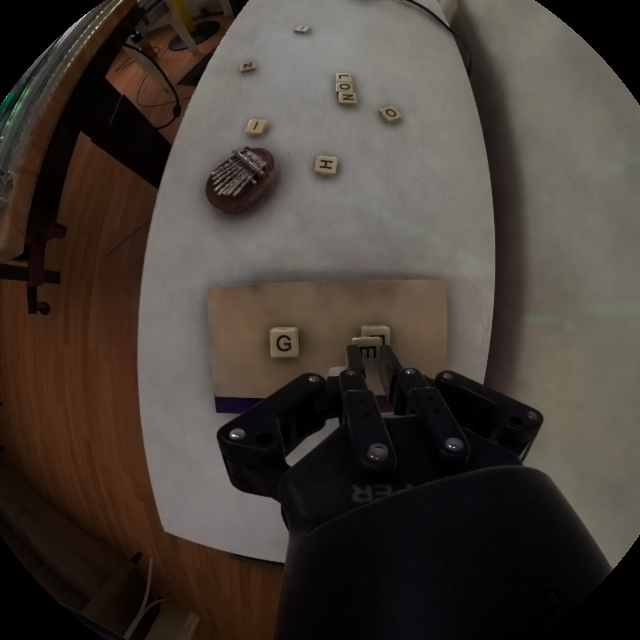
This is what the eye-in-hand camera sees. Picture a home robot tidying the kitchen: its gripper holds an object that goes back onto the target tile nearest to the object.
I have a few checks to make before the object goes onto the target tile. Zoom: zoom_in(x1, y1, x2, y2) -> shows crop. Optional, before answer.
zoom_in(300, 300, 400, 400)
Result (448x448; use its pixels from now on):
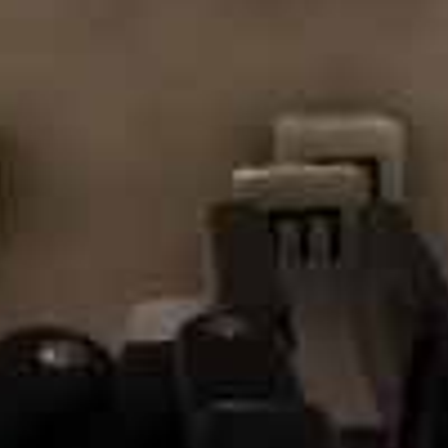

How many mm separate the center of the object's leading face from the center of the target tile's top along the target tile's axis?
Unclear when looking along the axis: about 1 to 22 mm. A side view would help.

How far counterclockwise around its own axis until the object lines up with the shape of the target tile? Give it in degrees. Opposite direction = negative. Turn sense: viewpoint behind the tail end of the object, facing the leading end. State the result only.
-1

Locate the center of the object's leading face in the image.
[295, 230]

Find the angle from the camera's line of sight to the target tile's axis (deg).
13

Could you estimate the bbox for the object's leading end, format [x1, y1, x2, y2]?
[229, 163, 359, 297]

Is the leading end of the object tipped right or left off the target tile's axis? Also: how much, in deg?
Can't tell exactly from this view: probably between 12° left and 22° right. I'd look again from closer, or from another side.

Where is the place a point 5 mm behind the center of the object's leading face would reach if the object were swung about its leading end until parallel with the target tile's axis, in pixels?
[301, 235]

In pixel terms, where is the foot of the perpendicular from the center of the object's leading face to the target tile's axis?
[362, 192]

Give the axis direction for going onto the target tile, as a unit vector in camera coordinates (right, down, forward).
[0.02, -0.03, 1.00]

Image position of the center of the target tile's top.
[345, 182]

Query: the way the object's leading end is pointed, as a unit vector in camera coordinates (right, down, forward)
[0.03, -0.04, 1.00]

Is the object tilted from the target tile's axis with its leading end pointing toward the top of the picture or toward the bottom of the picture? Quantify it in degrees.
Unclear from this view: probably between 12° up and 22° down. A closer look or another angle would help.

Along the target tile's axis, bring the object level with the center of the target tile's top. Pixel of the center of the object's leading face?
[283, 218]

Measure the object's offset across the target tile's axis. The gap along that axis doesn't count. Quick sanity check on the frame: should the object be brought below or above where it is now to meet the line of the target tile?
Above

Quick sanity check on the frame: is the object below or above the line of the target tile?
Below

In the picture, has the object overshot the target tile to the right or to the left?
It has overshot to the left.

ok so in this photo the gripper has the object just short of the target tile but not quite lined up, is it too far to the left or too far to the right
too far to the left

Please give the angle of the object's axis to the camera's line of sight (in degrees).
13
